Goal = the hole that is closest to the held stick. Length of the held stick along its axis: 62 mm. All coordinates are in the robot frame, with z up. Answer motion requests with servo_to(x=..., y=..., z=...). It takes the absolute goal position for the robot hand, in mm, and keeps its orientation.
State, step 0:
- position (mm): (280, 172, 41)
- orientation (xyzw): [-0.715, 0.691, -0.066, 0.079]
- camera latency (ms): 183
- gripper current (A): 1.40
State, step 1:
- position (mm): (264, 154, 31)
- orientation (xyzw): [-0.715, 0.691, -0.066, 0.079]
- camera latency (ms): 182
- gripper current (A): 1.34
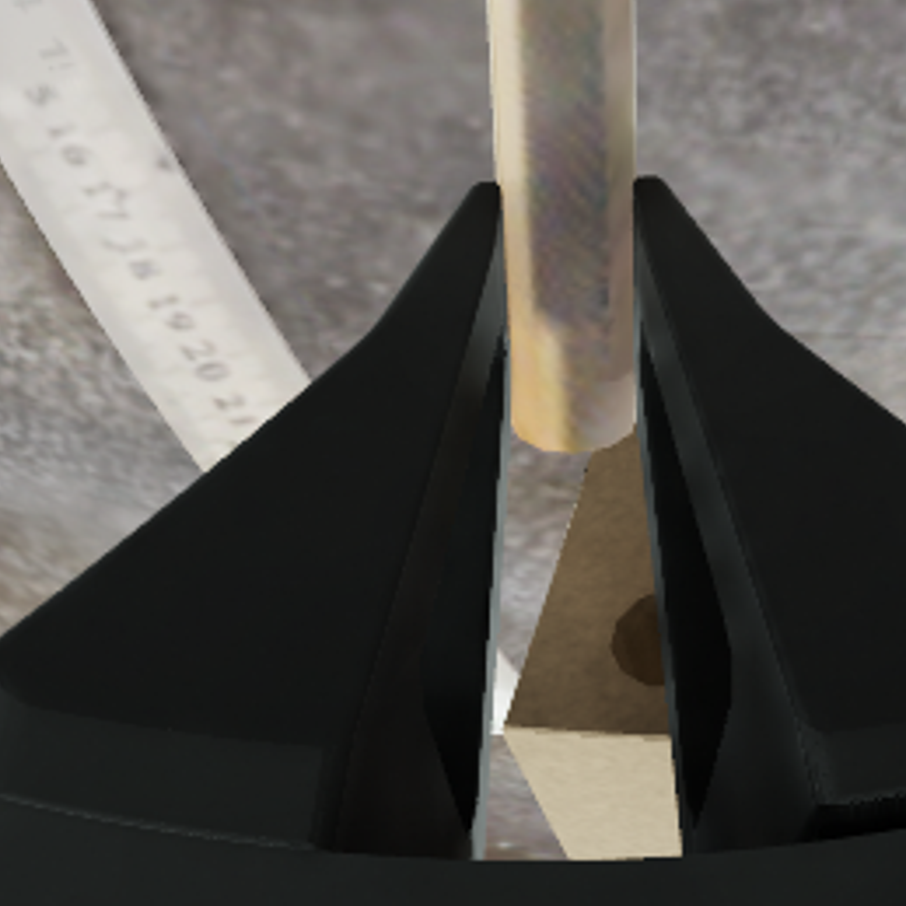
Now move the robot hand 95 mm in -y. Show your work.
Now at (264, 154, 31)
Move by (0, -95, 0)
x: 264 + 0 = 264
y: 154 - 95 = 59
z: 31 + 0 = 31
Answer: servo_to(x=264, y=59, z=31)
